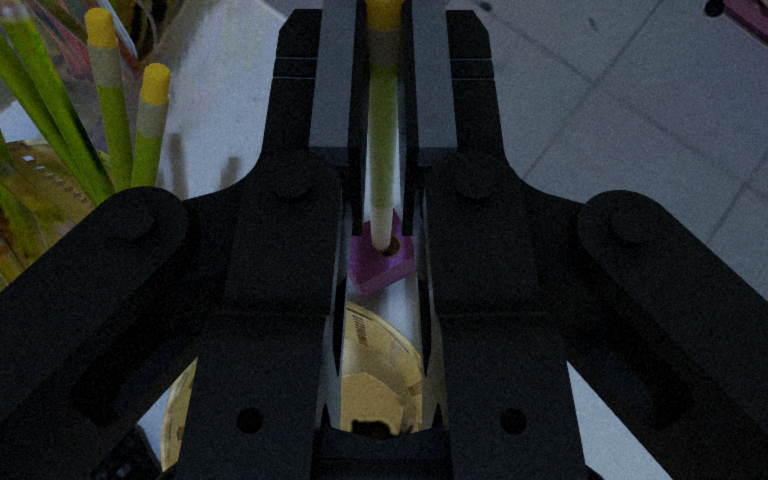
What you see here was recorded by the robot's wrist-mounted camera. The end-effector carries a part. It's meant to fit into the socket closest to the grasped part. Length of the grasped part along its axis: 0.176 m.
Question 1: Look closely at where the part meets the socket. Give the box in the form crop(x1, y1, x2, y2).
crop(340, 200, 440, 300)
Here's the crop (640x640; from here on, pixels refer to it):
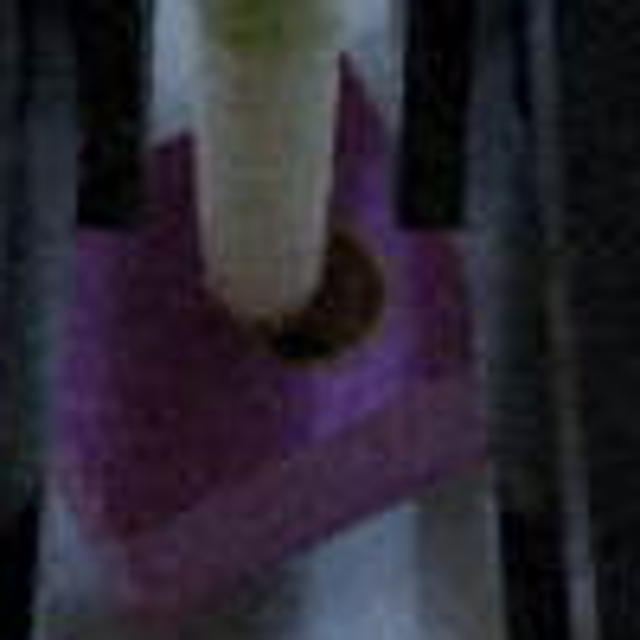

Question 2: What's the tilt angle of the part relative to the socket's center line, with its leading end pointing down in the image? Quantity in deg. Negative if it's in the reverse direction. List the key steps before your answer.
Leading end at [262, 271]
50 mm back along its center line: [265, 60]
If it were straight, that would be at [265, 34]
The difference has a component of 26.1 px down in the image
At about 18.47 px/mm, that's 26.1 / 18.47 = 1.4 mm
Its upper end leans asin(1.4 / 50) = 2° that way, so its leading end points up in the image
Answer: -2
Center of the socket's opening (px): [312, 293]
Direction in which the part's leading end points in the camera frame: [-0.01, 0.22, 0.98]
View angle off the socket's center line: 14°
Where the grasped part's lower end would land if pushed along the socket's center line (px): [262, 288]
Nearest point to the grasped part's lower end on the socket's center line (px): [313, 275]
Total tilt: 2°
